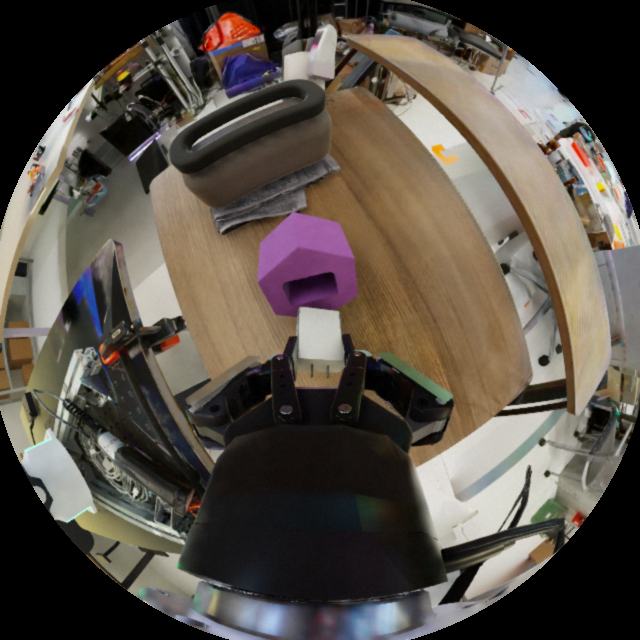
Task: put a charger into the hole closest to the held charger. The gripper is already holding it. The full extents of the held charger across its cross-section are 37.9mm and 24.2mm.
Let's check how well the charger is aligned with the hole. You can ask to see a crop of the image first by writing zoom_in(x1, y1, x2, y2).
zoom_in(240, 280, 390, 430)
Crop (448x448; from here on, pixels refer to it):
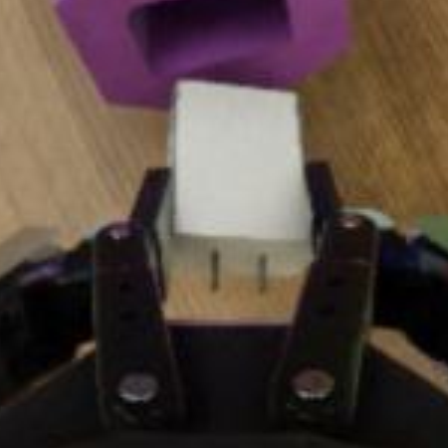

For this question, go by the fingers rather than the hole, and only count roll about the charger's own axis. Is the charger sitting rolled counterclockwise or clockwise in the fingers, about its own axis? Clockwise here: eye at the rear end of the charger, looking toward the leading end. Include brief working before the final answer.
Across its leading end, its midline runs from (171, 104) to (297, 114)
Square in the fingers, that would run from (172, 111) to (298, 106)
So it's rolled about 11° clockwise
=> Clockwise

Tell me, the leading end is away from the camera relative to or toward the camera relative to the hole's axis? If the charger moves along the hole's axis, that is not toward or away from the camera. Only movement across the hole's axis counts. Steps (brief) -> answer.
Leading end at (235, 109), hole at (212, 27)
Gap along the axis ≈ 7.1 mm
Pushed straight in, it lands at (231, 90)
Its miss has a component of 65.3 px away from the camera
Scale that way ≈ 2.28 px/mm
Offset = 65.3 / 2.28 = 28.6 mm
=> Away

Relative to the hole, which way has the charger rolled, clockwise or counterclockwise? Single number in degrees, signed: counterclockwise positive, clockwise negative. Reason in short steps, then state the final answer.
Across its leading end, its midline runs from (171, 104) to (297, 114)
Matched to the hole, that would run from (173, 116) to (298, 101)
So it's rolled about 19° clockwise
=> -19

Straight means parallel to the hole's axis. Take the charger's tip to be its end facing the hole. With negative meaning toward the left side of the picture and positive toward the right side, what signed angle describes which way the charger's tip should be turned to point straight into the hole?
-8°

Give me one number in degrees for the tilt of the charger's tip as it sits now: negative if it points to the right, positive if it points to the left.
-8°

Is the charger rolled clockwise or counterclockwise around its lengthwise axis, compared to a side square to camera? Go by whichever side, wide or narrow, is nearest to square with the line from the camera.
Clockwise
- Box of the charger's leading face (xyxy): [170, 79, 299, 136]
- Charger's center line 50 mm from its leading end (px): (237, 263)
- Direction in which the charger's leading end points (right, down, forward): [-0.01, -0.80, 0.59]
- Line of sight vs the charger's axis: 53 deg
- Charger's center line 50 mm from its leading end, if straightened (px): (263, 261)
